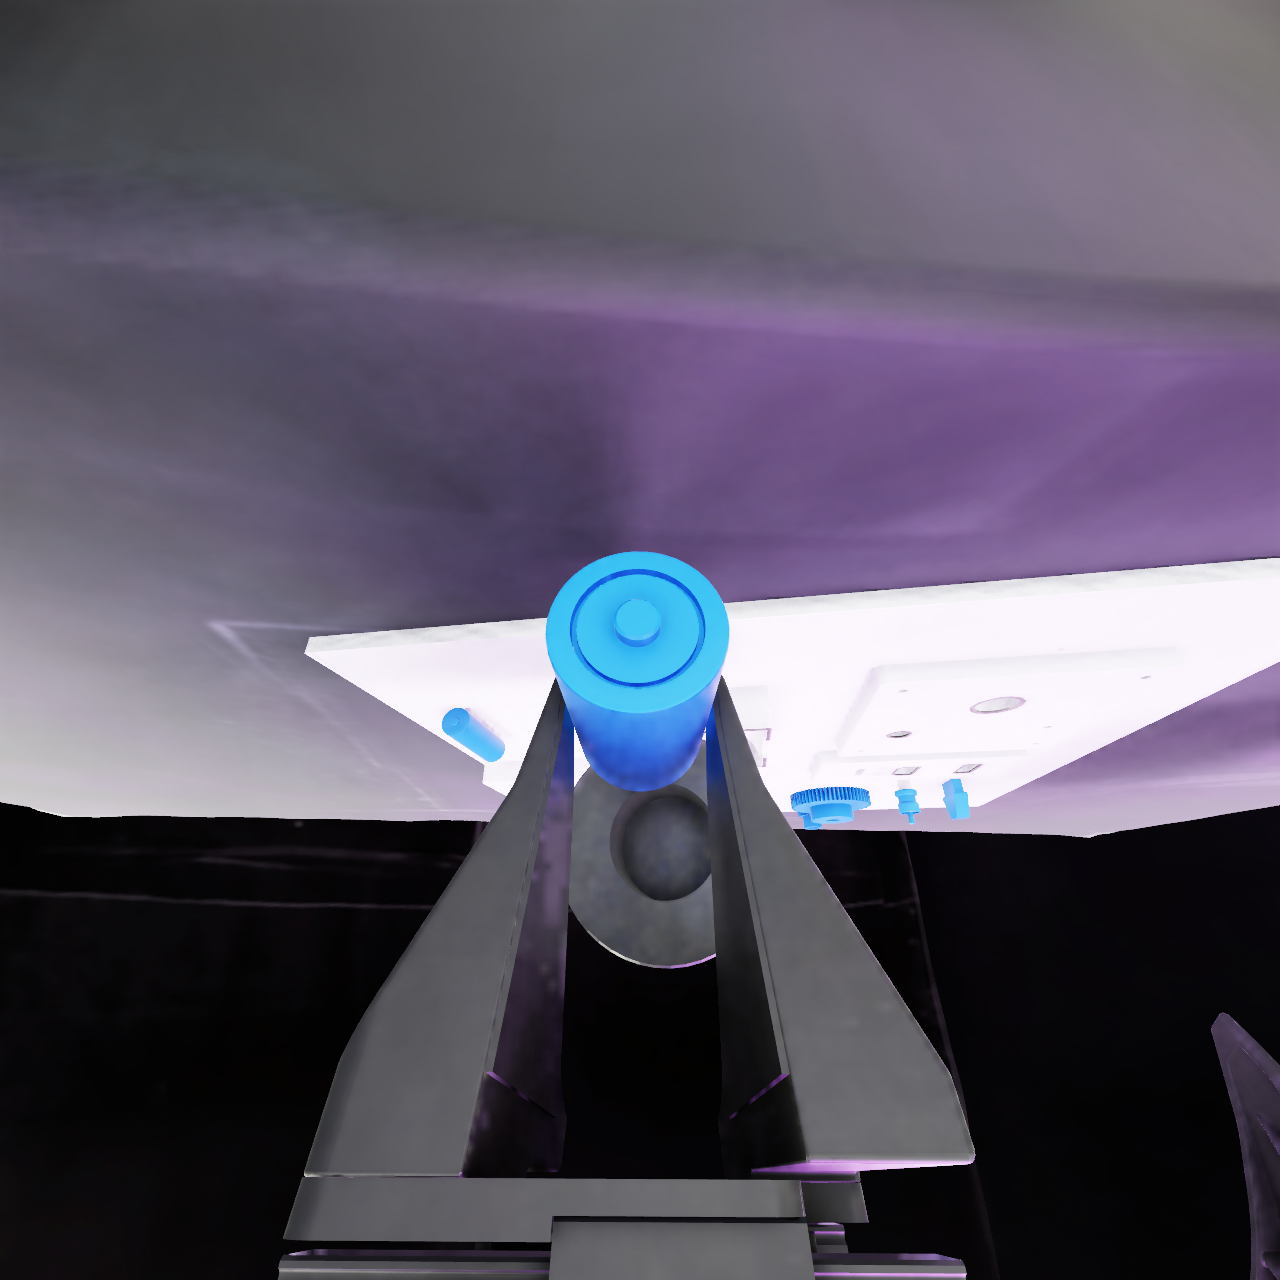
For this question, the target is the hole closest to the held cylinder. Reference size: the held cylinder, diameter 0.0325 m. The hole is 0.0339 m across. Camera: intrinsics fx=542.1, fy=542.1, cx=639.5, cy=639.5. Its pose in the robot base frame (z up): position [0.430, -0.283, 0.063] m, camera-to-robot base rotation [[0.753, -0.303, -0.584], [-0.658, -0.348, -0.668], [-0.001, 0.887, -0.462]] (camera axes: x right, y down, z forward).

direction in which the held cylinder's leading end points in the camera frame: [0.01, 0.47, 0.88]
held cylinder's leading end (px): (640, 730)
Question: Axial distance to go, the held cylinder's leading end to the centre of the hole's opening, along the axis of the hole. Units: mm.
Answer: Unclear from nearly end-on: roughly 29 to 48 mm. A side view would help.
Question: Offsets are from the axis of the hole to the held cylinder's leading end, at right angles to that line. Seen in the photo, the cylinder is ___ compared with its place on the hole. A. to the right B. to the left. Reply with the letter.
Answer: B
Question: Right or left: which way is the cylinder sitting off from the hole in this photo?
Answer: left
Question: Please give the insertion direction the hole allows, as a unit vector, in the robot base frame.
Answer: [-0.53, -0.85, 0.00]
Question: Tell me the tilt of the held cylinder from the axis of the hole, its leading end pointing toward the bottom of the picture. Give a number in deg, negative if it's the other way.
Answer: 0
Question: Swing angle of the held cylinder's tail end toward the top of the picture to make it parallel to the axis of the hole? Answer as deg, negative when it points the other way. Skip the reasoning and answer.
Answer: 0
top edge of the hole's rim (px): (662, 783)
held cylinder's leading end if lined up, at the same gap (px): (645, 819)
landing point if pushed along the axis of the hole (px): (658, 765)
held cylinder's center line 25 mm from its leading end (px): (639, 695)
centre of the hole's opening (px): (663, 839)
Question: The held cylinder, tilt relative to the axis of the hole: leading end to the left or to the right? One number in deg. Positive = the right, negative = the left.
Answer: -9
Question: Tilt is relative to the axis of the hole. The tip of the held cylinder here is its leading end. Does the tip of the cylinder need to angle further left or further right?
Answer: Further right
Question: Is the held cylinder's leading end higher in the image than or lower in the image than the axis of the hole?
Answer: higher
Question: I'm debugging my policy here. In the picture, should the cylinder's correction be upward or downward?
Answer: Downward
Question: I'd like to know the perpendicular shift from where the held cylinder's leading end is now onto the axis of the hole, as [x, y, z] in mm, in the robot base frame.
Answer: [0.9, -0.6, 23.1]
